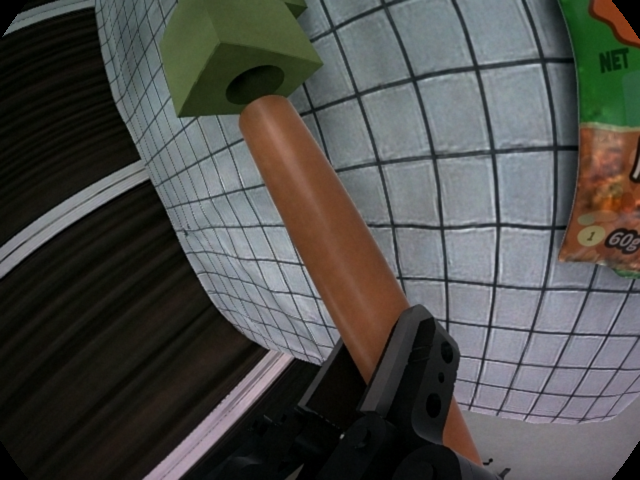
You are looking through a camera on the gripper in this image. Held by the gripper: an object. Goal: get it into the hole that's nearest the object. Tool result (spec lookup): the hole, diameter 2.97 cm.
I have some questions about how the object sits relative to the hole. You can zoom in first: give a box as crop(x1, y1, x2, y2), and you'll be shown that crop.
crop(110, 0, 420, 310)
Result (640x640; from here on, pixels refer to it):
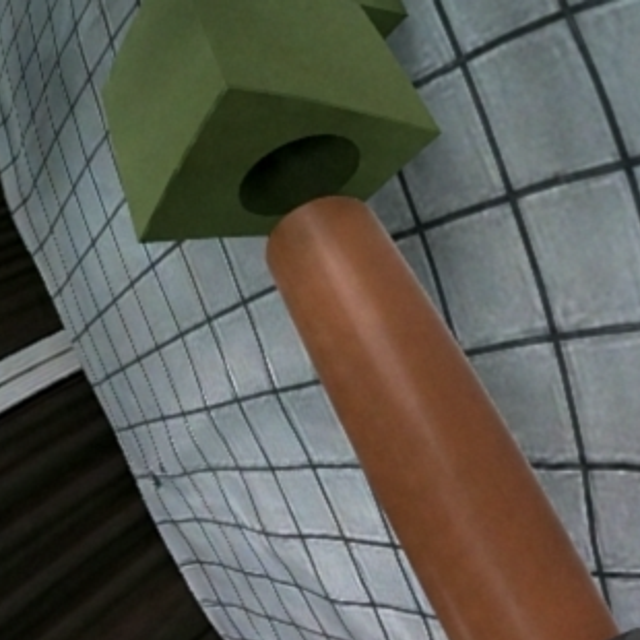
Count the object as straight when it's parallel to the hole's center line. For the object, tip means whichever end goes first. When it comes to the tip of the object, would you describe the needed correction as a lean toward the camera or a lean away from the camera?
Toward
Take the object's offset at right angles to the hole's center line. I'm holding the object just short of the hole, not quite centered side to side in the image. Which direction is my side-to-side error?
Leftward.
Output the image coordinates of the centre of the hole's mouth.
[300, 177]
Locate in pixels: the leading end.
[320, 239]
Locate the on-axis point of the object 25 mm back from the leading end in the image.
[364, 320]
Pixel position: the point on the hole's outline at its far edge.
[312, 205]
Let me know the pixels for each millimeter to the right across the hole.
4.4
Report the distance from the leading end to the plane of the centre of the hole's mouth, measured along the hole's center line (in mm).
17.5 mm
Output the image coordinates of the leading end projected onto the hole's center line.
[326, 236]
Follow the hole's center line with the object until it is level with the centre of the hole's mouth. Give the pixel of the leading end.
[294, 181]
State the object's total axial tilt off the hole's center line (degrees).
16 deg
